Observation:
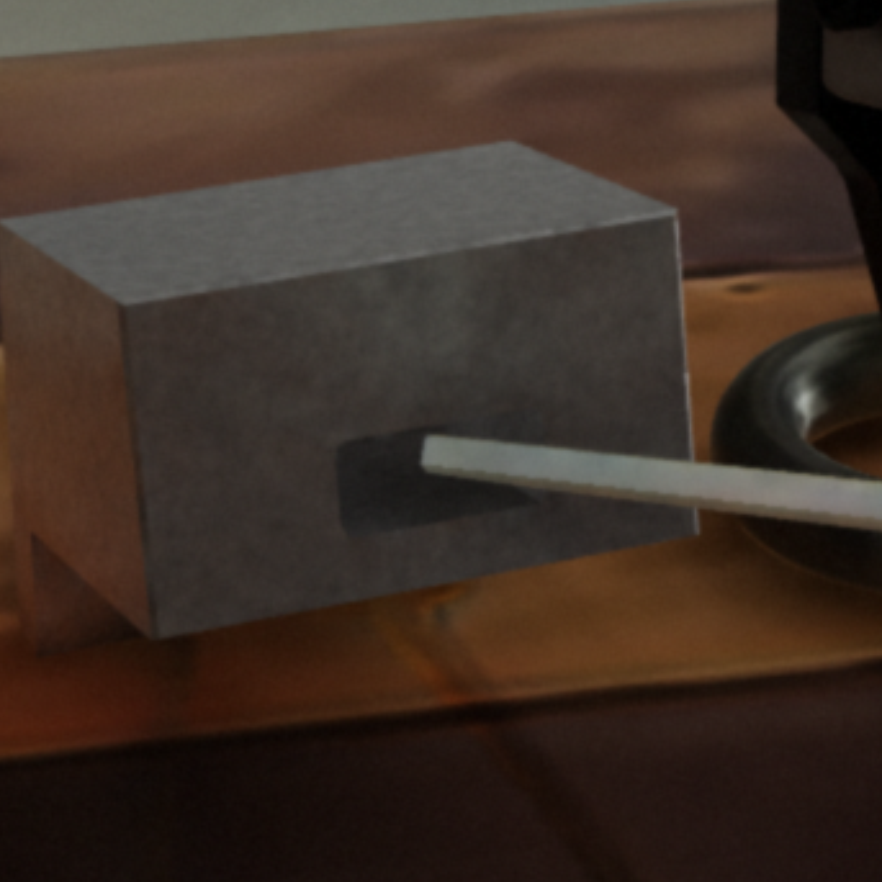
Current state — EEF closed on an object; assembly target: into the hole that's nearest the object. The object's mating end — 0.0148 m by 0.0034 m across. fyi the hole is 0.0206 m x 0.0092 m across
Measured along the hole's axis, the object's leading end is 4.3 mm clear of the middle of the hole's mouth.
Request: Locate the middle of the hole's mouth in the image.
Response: [442, 472]
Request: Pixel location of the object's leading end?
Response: [457, 458]
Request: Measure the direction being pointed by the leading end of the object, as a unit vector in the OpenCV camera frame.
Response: [-0.53, -0.05, 0.84]
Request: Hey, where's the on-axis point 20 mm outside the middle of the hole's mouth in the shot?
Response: [524, 524]
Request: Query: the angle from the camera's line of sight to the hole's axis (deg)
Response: 25.1°
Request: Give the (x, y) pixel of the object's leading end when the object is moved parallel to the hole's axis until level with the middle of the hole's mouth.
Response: [441, 447]
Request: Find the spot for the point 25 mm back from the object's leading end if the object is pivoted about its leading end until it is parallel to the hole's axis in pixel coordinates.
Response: [563, 523]
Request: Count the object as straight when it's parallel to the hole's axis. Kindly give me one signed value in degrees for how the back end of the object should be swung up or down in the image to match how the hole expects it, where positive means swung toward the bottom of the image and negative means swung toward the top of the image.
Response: +8.2°
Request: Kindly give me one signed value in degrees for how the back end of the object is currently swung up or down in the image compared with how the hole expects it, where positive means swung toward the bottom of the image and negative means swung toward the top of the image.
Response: -8.2°
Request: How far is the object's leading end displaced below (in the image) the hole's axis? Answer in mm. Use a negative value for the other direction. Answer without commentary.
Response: -2.4
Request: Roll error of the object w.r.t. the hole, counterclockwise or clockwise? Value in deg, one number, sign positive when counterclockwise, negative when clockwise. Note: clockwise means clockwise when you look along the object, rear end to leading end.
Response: -18.8
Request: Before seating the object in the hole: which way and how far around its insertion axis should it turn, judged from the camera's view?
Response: counterclockwise 18.8°
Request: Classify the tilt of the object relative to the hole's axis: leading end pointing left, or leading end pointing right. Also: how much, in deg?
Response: Left, 11.4°
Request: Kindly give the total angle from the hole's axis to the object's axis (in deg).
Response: 14.1°
